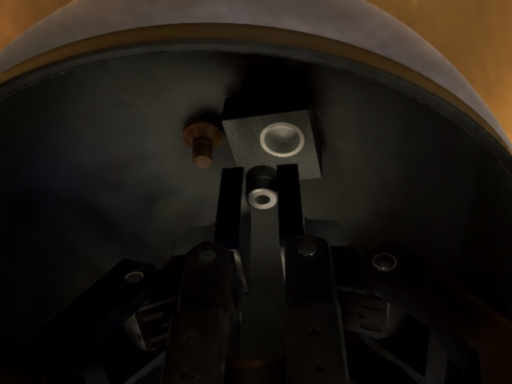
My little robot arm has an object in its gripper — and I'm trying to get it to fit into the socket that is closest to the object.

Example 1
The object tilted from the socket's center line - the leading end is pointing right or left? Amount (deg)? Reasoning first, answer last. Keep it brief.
Leading end at (262, 176)
10 mm back along its center line: (262, 199)
If it were straight, that would be at (260, 198)
The difference has a component of 2.7 px right
At about 3.18 px/mm, that's 2.7 / 3.18 = 0.8 mm
Its back end leans asin(0.8 / 10) = 5° that way, so its leading end points left
=> 5 degrees left

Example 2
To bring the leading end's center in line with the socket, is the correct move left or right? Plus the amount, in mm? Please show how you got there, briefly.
Leading end at (262, 176), socket at (282, 140)
Gap along the axis ≈ 18.5 mm
Pushed straight in, it lands at (266, 139)
Its miss has a component of 15.7 px left
Scale that way ≈ 2.87 px/mm
Offset = 15.7 / 2.87 = 5.5 mm
=> 5.5 mm right

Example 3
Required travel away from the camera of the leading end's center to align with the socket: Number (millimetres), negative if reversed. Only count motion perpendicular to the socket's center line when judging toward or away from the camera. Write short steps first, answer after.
Leading end at (262, 176), socket at (282, 140)
Gap along the axis ≈ 18.5 mm
Pushed straight in, it lands at (266, 139)
Its miss has a component of 1.2 px farther from the camera
Scale that way ≈ 2.21 px/mm
Offset = 1.2 / 2.21 = 0.5 mm
=> -0.5

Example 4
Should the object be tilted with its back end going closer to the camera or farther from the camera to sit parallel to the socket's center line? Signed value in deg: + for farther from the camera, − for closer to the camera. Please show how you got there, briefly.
If it were straight, the object would be seen about 44° from end-on
It's seen about 48° from end-on
Its back end leans 48 - 44 = 4° farther from the camera, so its leading end points closer to the camera
=> -4

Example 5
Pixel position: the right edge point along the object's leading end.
(279, 176)

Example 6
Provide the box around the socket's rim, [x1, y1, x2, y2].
[264, 125, 300, 153]

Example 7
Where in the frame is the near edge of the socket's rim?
(283, 125)

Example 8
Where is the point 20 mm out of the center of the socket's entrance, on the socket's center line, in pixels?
(279, 179)

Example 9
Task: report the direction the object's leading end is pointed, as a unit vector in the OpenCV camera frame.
[0.00, -0.76, 0.65]
